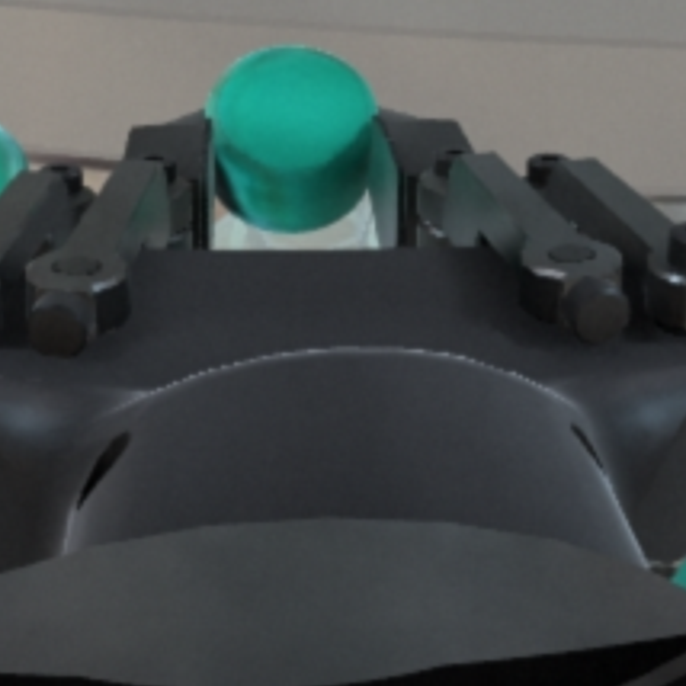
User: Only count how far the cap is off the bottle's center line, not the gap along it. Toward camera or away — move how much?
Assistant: 3.3 mm away from the camera.

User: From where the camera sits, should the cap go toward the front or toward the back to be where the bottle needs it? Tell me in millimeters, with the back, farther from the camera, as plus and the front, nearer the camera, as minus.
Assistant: +3.3 mm

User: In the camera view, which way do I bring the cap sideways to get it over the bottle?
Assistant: To the right

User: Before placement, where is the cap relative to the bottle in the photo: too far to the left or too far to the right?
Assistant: It's too far to the left.

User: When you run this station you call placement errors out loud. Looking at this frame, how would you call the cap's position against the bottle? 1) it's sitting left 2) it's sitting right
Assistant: 1
